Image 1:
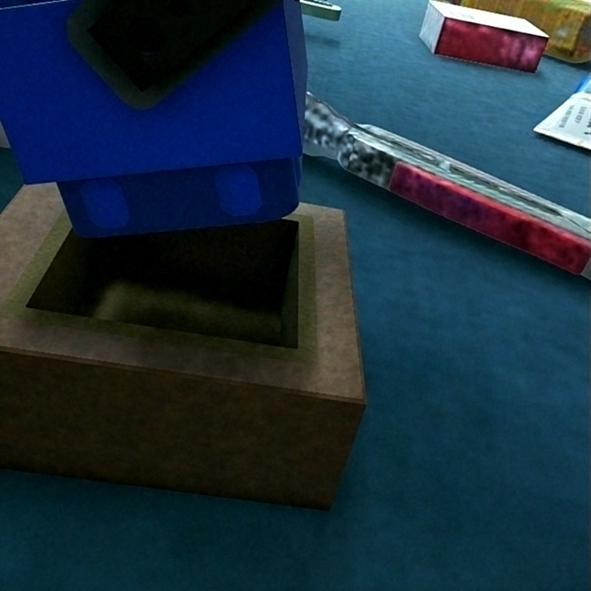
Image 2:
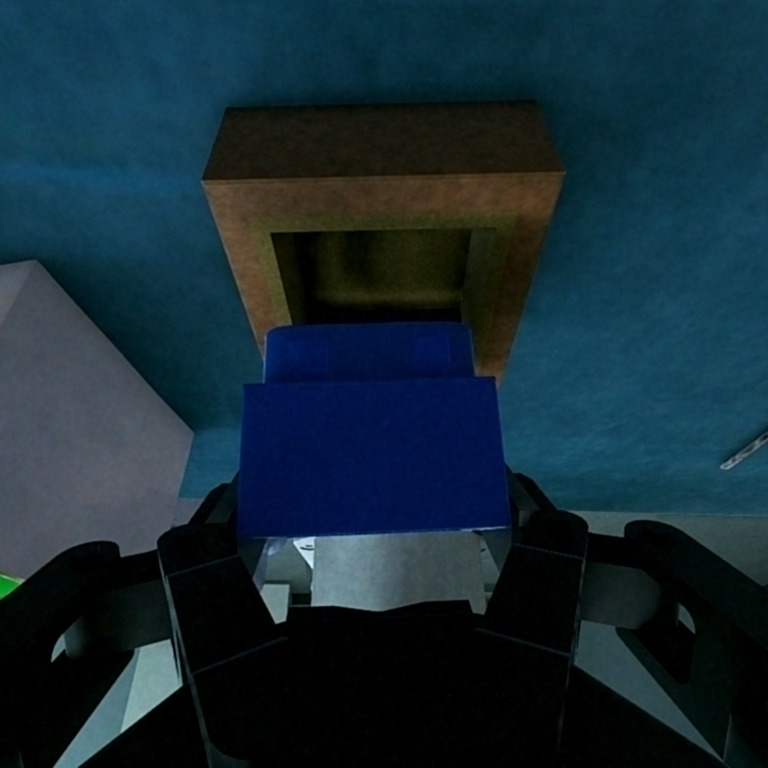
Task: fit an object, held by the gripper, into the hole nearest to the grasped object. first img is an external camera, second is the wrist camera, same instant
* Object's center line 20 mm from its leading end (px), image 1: [182, 107]
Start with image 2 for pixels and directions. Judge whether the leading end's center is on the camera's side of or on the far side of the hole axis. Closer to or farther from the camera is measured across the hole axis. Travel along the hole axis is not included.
Camera's side
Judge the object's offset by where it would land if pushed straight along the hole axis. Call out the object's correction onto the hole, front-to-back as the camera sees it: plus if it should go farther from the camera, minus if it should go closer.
+0.9 mm
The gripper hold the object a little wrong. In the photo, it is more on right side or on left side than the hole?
Left side
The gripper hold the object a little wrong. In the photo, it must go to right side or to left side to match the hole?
Right side
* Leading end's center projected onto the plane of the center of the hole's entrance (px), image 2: [369, 308]
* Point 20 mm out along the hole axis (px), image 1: [191, 196]
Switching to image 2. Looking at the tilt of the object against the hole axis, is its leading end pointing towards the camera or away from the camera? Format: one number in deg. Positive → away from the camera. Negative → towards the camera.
-18
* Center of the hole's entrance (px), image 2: [384, 309]
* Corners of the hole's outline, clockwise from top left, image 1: [96, 186], [299, 221], [297, 349], [24, 307]
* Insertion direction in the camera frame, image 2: [-0.02, -0.81, 0.58]
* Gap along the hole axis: 23.2 mm
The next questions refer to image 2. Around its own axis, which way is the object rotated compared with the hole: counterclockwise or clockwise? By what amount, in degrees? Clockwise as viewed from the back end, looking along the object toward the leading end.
Clockwise, 1°
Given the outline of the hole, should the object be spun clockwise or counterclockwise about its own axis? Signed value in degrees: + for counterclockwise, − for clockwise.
1
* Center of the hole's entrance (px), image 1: [184, 257]
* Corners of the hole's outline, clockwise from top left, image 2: [269, 232], [497, 227], [468, 365], [303, 369]
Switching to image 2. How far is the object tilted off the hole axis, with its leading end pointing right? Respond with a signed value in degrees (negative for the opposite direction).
-1
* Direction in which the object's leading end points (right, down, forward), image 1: [0.13, 0.80, 0.58]
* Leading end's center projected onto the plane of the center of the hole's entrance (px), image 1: [190, 248]
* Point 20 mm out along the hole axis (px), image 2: [386, 353]
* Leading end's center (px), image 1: [198, 177]
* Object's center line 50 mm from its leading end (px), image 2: [374, 519]
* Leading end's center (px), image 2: [369, 359]
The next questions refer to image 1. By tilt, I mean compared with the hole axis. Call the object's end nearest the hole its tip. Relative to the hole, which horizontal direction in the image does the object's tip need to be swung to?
Left
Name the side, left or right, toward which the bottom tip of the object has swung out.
right
